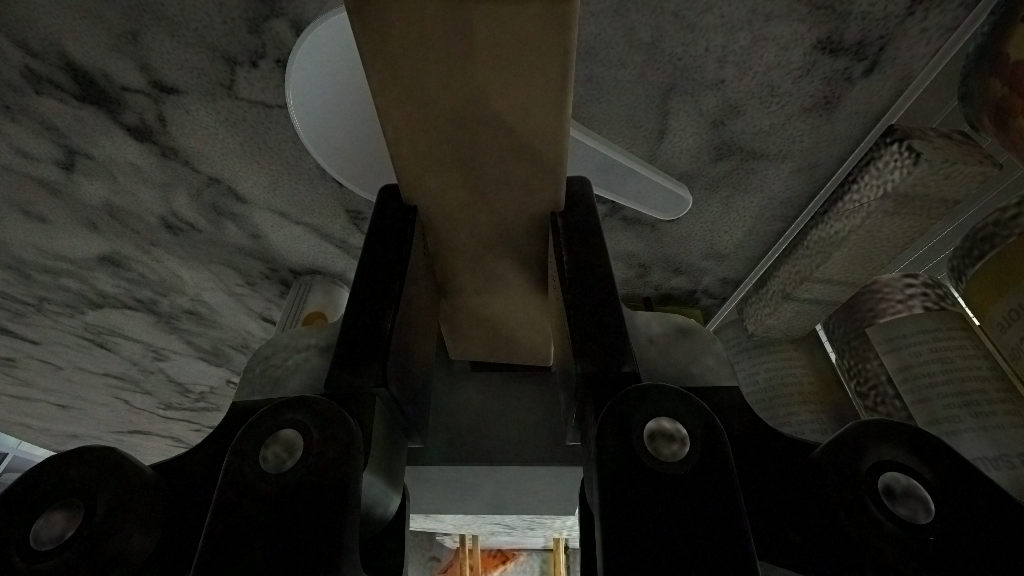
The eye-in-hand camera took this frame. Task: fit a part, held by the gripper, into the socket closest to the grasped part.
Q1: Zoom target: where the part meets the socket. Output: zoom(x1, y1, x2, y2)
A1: zoom(230, 0, 800, 570)
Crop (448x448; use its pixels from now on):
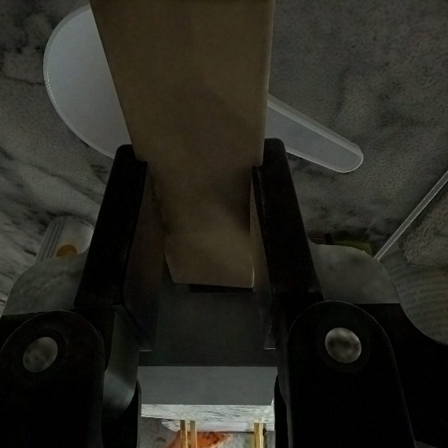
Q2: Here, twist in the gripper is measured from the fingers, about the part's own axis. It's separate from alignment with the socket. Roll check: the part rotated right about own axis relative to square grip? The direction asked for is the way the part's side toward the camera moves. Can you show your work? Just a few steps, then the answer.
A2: Across its leading end, its midline runs from (176, 263) to (254, 268)
Square in the fingers, that would run from (176, 267) to (254, 264)
So it's rolled about 8° left
Answer: No
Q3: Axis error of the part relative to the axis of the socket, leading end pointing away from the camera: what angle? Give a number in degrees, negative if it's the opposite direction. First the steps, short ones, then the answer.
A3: If it were straight, the part would be seen about 31° from end-on
It's seen about 32° from end-on
Its tail end leans 32 - 31 = 1° away from the camera, so its leading end points towards the camera
Answer: -1
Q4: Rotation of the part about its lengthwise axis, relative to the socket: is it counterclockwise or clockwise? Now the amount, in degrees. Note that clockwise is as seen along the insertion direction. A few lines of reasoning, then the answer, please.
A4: Across its leading end, its midline runs from (176, 263) to (254, 268)
Matched to the socket, that would run from (176, 266) to (254, 265)
So it's rolled about 5° clockwise
Answer: Clockwise, 5°
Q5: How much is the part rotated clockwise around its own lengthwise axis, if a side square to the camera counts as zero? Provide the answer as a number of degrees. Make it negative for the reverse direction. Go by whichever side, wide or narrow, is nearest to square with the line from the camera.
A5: +11
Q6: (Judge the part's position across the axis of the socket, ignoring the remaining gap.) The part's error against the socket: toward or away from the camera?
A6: Toward
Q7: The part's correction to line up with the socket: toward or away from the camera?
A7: Away
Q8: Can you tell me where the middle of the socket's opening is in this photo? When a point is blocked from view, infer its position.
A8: (216, 270)
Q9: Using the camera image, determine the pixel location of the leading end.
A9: (215, 266)
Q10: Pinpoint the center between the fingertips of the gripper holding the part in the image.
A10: (203, 174)
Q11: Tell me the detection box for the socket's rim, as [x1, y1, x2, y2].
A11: [175, 250, 256, 292]
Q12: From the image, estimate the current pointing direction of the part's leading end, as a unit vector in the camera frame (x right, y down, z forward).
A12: [0.04, 0.62, 0.78]
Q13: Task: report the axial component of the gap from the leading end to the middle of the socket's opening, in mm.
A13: 5.7 mm
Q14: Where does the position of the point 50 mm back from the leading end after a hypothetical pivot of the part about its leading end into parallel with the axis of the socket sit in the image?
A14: (198, 133)
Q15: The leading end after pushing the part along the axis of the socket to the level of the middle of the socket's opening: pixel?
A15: (216, 275)
